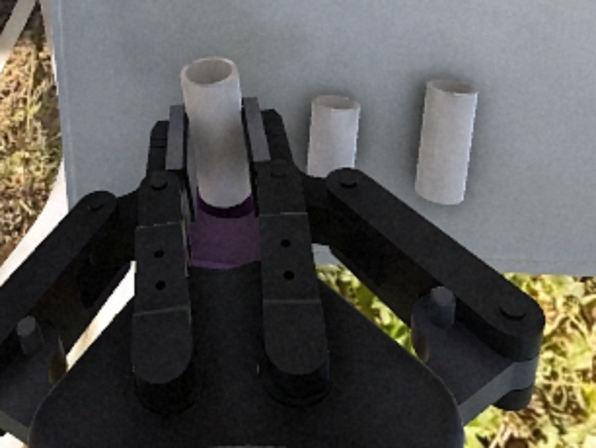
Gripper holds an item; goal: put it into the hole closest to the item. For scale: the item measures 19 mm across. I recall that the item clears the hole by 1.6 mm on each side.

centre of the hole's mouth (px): (225, 202)
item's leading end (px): (225, 188)
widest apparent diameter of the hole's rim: 60 px
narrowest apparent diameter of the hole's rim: 31 px
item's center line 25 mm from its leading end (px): (217, 132)
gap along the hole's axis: 6.5 mm
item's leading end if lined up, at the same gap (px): (225, 186)
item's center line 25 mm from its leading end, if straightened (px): (228, 124)
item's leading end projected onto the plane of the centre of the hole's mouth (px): (224, 204)
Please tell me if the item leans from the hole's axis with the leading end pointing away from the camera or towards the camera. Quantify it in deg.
13 degrees away
